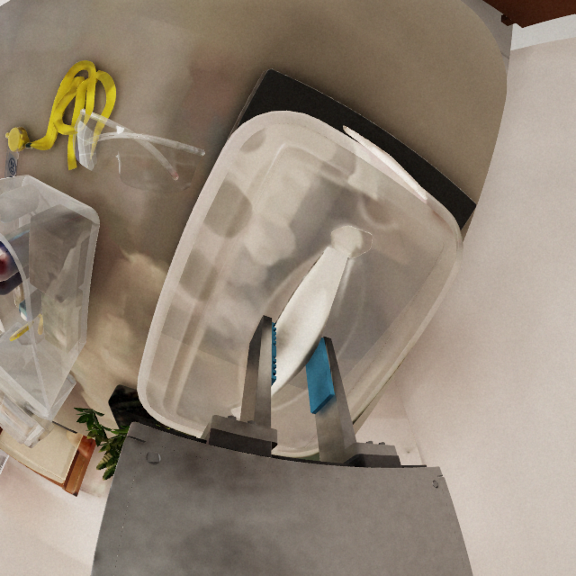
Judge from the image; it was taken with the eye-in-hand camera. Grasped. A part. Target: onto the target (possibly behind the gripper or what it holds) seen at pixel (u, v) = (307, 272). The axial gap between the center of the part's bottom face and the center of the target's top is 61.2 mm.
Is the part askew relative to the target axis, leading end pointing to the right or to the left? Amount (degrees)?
9 deg left
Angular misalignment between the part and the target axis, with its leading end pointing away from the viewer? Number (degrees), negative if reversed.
7
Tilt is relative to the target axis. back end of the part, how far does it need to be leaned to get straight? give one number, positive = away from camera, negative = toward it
+7°
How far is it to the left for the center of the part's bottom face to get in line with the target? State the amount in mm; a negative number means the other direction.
-12.0
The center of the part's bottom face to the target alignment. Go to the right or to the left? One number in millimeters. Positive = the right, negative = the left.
12.0
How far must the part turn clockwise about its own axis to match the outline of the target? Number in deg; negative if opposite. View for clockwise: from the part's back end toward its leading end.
0
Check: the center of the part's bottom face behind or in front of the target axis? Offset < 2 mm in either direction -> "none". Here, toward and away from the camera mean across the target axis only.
Behind
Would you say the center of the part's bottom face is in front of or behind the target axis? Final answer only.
Behind
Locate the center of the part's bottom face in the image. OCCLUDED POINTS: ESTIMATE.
(295, 330)
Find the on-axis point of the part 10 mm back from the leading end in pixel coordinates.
(297, 338)
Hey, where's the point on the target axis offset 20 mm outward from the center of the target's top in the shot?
(308, 283)
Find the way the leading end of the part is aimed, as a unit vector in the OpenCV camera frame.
[-0.13, -0.36, 0.93]
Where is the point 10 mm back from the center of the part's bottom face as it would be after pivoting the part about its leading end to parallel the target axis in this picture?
(295, 340)
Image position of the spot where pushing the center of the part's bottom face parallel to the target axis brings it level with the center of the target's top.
(294, 287)
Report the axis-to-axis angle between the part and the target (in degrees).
11
